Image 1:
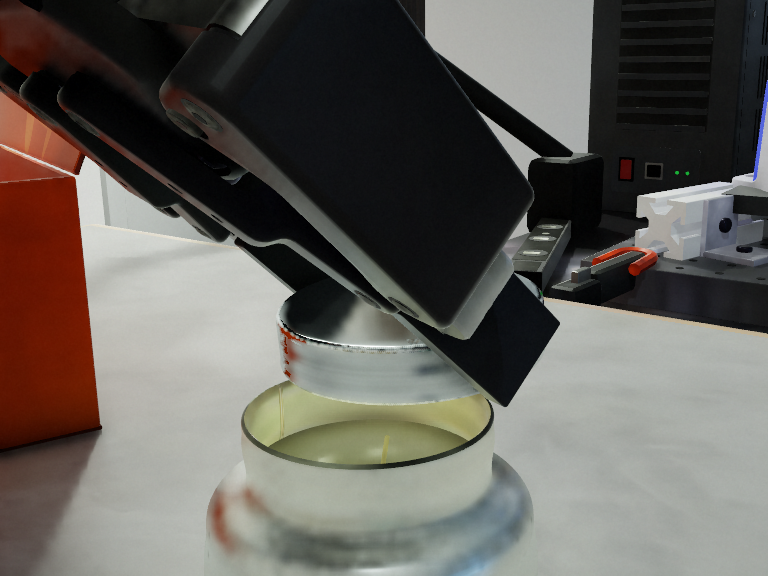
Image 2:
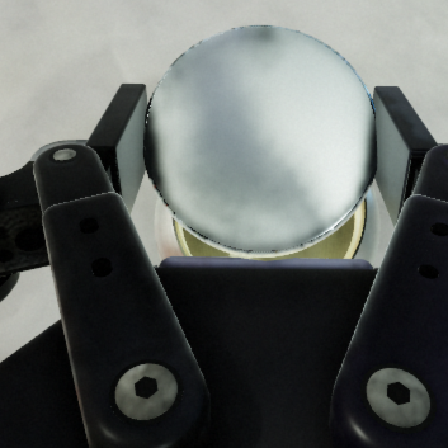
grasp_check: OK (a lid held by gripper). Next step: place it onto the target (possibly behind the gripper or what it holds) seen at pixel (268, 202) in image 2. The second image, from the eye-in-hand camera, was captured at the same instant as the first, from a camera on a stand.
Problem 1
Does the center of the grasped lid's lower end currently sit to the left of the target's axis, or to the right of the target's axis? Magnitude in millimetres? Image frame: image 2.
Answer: 2.6 mm left
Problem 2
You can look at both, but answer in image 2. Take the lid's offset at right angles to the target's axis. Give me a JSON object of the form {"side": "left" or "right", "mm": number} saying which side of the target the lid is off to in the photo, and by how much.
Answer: {"side": "left", "mm": 2.6}
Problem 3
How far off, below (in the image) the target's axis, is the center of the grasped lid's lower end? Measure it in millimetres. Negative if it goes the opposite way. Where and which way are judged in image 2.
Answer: -14.9
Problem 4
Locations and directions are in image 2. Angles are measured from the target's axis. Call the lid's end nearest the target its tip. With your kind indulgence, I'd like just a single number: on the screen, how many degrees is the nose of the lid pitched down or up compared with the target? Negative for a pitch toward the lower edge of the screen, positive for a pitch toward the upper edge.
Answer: +4°
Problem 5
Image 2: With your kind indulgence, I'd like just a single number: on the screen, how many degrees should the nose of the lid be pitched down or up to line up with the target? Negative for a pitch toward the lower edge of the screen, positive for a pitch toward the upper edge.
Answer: -4°
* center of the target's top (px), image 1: (367, 410)
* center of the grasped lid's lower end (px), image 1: (412, 349)
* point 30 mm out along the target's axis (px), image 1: (364, 286)
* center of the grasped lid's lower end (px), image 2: (260, 144)
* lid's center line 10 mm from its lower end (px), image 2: (261, 135)
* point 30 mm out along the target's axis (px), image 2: (272, 178)
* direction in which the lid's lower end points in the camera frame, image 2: [0.00, 0.25, 0.97]
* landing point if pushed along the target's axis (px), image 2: (260, 155)
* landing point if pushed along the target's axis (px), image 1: (412, 392)
